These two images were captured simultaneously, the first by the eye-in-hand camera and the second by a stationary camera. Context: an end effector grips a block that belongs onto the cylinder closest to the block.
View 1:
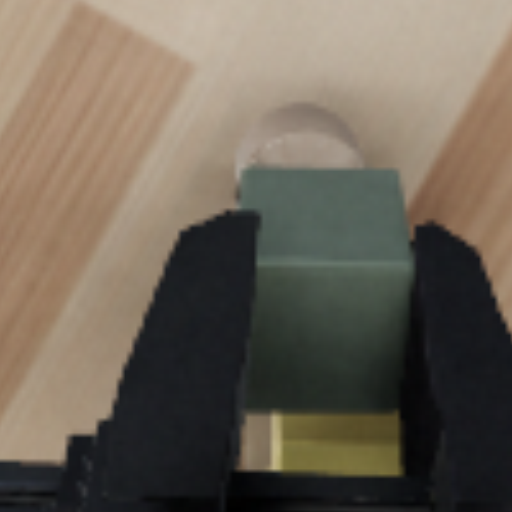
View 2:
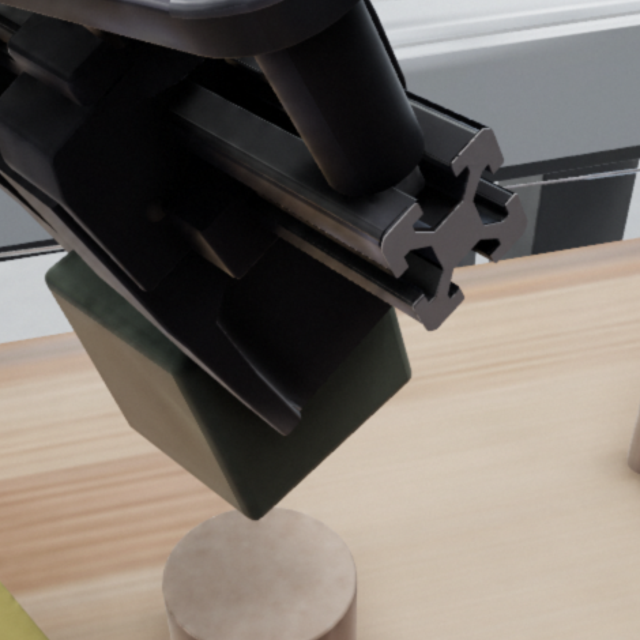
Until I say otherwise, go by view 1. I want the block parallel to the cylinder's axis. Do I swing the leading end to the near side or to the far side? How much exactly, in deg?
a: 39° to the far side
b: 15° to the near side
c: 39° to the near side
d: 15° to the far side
d
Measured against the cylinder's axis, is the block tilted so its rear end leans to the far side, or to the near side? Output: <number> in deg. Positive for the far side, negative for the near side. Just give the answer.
+15
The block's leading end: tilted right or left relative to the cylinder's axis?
Right
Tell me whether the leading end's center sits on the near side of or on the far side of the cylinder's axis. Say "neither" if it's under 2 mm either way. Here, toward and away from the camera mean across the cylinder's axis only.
Near side
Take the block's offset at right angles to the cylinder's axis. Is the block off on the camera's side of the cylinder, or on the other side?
the camera's side
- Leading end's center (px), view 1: (317, 236)
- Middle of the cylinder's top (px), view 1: (305, 200)
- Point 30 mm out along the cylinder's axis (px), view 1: (314, 251)
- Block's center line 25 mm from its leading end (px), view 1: (319, 332)
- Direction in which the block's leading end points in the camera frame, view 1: [-0.05, -0.40, 0.92]
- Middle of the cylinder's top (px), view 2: (259, 574)
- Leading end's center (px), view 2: (267, 401)
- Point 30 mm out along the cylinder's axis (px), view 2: (247, 421)
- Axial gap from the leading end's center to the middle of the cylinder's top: 31.7 mm
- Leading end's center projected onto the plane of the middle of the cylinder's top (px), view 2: (277, 564)
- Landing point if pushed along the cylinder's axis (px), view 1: (307, 185)
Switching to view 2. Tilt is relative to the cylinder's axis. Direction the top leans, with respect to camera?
Toward the camera.
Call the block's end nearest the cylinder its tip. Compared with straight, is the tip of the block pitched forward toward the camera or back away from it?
The tip is pitched back away from the camera.
